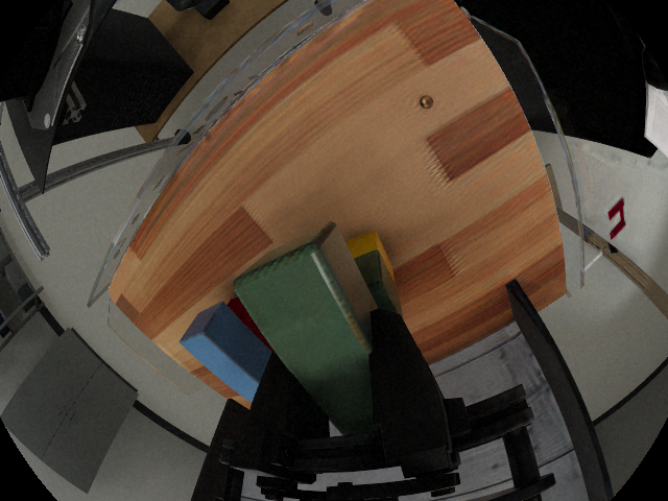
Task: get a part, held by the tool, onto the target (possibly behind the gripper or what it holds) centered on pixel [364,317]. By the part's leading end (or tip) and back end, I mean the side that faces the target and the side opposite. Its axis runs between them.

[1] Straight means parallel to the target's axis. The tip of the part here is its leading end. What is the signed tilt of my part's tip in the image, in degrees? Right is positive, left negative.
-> 5°
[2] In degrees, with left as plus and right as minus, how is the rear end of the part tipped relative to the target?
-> +5°
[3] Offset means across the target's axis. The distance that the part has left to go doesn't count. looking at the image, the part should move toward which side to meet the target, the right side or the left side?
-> the right side
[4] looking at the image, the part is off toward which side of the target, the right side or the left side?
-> the left side
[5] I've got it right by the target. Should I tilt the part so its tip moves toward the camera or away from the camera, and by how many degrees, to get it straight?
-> Tip toward the camera, 11°
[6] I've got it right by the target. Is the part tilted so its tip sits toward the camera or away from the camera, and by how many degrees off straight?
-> Tip away from the camera, 11°
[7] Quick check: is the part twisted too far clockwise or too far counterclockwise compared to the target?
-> clockwise
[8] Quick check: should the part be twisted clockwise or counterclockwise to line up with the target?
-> counterclockwise
